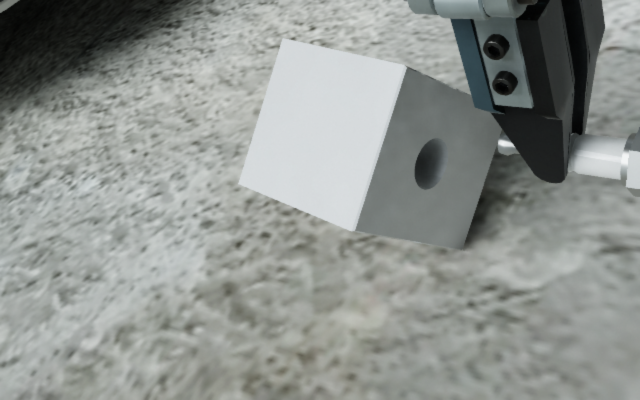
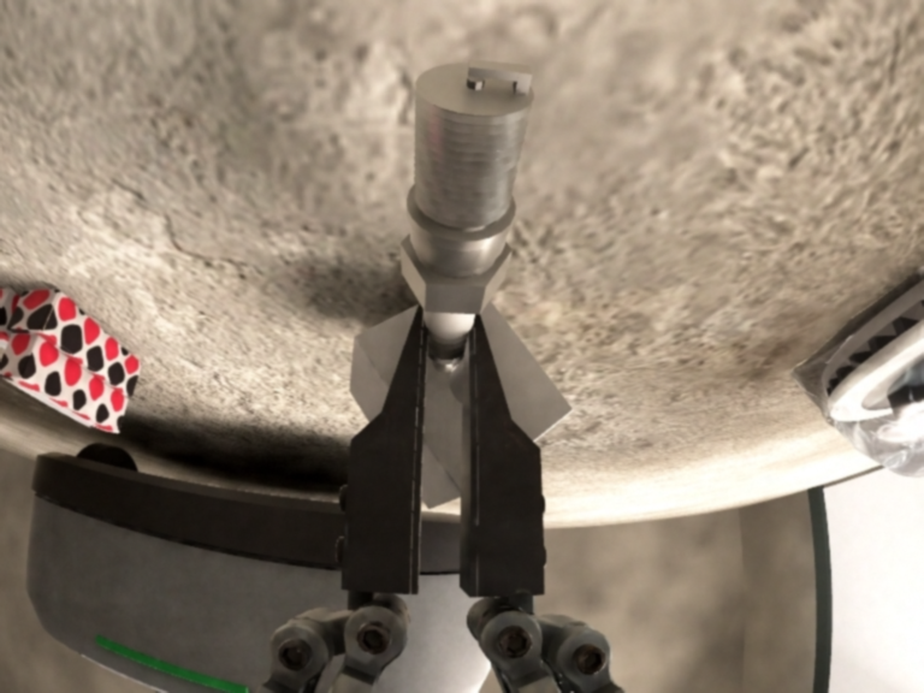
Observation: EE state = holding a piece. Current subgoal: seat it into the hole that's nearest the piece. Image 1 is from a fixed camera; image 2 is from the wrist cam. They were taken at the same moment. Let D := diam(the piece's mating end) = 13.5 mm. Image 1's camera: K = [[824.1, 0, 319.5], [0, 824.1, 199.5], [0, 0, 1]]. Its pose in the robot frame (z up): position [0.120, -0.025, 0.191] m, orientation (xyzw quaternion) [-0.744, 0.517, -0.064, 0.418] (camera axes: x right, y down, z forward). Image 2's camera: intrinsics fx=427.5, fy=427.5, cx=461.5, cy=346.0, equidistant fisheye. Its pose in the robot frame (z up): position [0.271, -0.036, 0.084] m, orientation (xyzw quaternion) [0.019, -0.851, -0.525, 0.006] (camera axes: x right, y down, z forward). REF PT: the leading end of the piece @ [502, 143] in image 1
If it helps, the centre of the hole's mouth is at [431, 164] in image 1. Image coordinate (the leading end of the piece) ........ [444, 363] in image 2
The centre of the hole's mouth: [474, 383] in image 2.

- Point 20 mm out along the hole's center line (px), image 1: [490, 182]
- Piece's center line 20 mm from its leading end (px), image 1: [573, 152]
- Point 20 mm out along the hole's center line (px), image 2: [497, 355]
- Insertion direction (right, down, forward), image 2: [-0.27, 0.43, 0.86]
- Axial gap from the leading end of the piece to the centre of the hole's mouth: 15.8 mm
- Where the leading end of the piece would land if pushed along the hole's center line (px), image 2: [431, 385]
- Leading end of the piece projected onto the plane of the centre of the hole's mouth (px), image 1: [455, 130]
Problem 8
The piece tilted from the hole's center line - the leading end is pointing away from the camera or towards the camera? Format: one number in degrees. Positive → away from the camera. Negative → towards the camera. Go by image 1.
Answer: -7.8
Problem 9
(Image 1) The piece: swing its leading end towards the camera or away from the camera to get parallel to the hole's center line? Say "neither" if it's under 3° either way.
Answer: Away
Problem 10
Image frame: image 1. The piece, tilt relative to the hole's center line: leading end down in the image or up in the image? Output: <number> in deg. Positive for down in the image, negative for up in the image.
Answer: +7.5
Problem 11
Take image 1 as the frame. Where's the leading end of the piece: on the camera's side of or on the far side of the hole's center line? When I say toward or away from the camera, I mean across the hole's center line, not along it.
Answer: Far side
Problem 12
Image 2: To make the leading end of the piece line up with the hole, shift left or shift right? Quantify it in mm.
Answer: 12.7 mm right
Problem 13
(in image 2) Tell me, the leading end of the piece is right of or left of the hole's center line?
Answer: Left
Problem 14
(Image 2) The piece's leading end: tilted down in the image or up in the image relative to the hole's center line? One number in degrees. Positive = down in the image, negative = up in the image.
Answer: +1.4
